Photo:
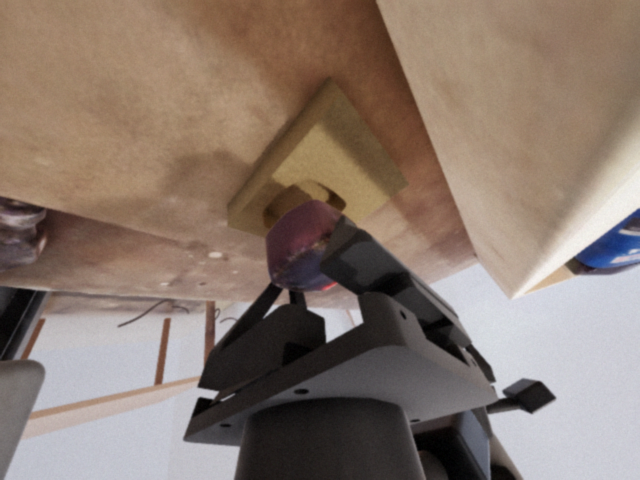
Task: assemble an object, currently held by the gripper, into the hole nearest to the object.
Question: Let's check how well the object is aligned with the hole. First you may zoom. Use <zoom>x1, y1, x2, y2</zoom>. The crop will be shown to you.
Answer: <zoom>200, 140, 360, 300</zoom>
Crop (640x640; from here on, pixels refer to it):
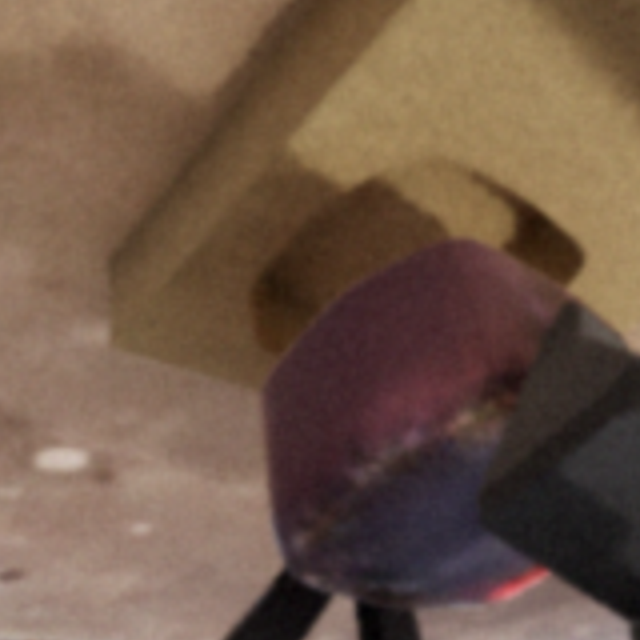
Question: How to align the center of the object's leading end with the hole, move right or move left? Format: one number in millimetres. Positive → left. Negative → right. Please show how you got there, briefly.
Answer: Leading end at (446, 374), hole at (423, 292)
Gap along the axis ≈ 22.6 mm
Pushed straight in, it lands at (421, 292)
Its miss has a component of 2.0 px left
Scale that way ≈ 4.61 px/mm
Offset = 2.0 / 4.61 = 0.4 mm
=> -0.4
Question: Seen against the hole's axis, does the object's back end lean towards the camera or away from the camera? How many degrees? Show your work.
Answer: If it were straight, the object would be seen about 55° from end-on
It's seen about 48° from end-on
Its back end leans 55 - 48 = 7° towards the camera, so its leading end points away from the camera
=> 7 deg towards
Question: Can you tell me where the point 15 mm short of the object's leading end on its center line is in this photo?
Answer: (465, 430)
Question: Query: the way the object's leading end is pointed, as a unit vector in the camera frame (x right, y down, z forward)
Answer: [-0.26, -0.73, 0.63]
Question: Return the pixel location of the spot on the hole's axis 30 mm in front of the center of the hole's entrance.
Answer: (458, 404)
